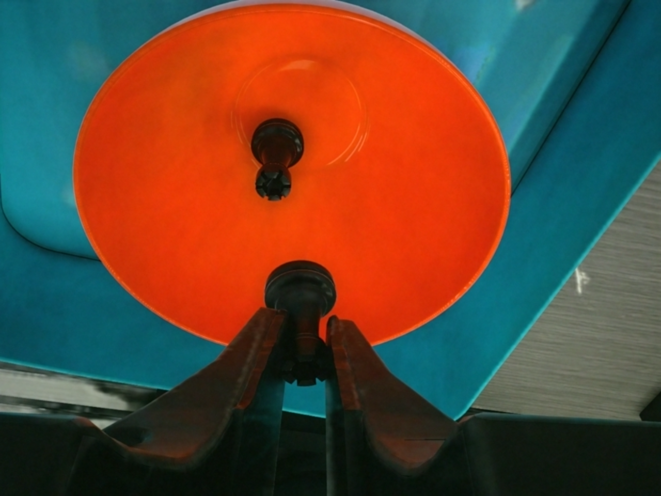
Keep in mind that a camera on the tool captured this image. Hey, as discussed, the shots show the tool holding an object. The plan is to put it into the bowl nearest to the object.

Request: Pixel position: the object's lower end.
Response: [299, 284]

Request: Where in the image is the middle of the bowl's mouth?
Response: [293, 220]

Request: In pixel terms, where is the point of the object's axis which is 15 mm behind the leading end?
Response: [302, 329]

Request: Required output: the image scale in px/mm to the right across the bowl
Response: 3.8

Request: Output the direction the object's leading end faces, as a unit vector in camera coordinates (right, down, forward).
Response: [-0.09, -0.64, 0.76]

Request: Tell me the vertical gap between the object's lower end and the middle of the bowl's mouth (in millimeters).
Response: 18.6

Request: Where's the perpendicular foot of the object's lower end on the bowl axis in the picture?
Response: [290, 268]

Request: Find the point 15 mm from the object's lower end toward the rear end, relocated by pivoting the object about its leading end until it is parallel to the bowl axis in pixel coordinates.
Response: [297, 330]

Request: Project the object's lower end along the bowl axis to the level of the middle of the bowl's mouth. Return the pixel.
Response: [302, 236]

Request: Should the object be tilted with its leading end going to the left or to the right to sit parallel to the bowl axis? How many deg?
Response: 5 deg right

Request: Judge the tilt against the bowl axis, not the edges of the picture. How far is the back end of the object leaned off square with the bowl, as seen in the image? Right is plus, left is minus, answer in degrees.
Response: 5°

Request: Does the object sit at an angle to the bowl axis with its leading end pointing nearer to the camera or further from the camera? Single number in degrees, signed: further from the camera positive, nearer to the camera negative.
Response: 1

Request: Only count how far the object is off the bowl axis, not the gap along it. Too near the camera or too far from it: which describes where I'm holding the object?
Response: Too far from it.

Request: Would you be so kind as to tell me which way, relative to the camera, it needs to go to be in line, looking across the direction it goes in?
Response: Toward the camera
